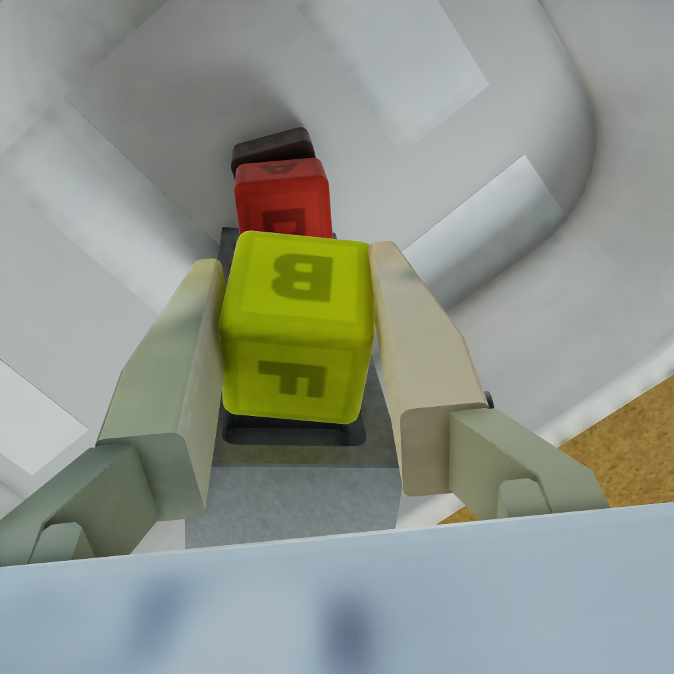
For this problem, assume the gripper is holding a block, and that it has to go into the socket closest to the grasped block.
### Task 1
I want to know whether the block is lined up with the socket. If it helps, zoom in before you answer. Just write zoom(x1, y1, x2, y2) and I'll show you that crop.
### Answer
zoom(180, 220, 520, 560)
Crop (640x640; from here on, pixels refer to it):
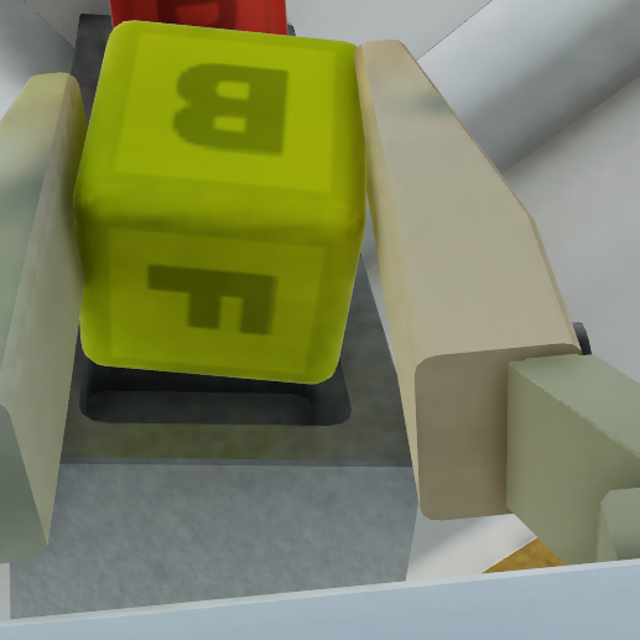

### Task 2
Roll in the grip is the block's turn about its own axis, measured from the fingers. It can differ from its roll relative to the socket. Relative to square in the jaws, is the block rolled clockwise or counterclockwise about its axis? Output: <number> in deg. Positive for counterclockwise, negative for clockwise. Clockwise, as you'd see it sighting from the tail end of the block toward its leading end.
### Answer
-6

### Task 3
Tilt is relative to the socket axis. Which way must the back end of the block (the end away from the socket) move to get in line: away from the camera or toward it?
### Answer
Away from the camera

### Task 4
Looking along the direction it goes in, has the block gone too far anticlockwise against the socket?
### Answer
No

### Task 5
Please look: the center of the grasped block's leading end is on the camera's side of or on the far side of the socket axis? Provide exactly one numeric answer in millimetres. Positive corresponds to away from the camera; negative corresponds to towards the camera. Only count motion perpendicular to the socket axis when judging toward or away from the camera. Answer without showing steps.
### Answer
-0.1

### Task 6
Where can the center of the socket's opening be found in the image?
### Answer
[212, 348]

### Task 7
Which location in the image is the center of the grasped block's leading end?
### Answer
[217, 286]

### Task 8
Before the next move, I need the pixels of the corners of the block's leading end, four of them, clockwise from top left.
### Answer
[117, 191], [335, 212], [329, 392], [83, 370]

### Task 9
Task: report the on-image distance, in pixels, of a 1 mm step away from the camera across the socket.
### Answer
3.7

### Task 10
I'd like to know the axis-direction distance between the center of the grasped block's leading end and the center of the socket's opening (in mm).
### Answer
10.6

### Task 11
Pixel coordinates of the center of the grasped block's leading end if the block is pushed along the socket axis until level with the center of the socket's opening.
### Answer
[213, 348]

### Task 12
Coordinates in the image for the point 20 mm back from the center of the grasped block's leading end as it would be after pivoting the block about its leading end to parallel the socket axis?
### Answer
[226, 157]
